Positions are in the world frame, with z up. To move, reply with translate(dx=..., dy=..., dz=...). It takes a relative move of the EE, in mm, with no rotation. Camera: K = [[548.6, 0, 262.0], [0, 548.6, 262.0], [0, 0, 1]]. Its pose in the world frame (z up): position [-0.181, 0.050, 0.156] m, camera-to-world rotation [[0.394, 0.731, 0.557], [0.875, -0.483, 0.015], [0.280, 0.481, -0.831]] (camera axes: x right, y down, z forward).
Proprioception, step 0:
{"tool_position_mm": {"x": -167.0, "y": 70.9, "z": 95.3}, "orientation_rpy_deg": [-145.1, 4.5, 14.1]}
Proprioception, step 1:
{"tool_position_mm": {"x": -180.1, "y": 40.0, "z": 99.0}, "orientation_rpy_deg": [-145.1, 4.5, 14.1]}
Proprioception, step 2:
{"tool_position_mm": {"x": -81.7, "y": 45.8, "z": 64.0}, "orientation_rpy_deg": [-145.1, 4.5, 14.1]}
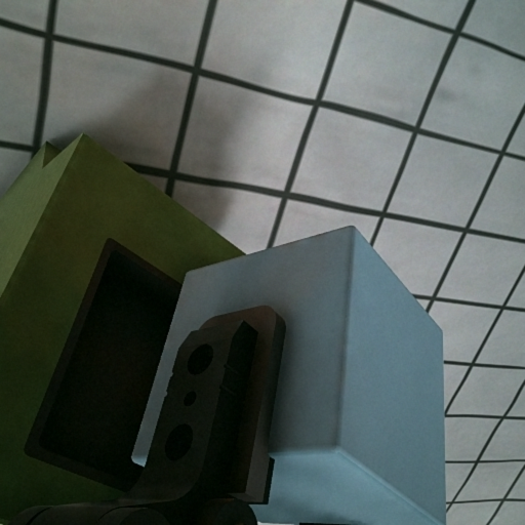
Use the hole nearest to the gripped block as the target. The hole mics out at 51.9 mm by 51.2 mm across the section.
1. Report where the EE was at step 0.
{"x": -167.0, "y": 70.9, "z": 95.3}
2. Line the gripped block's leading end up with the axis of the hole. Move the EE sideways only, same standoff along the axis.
translate(dx=-14.9, dy=-6.2, dz=0.9)
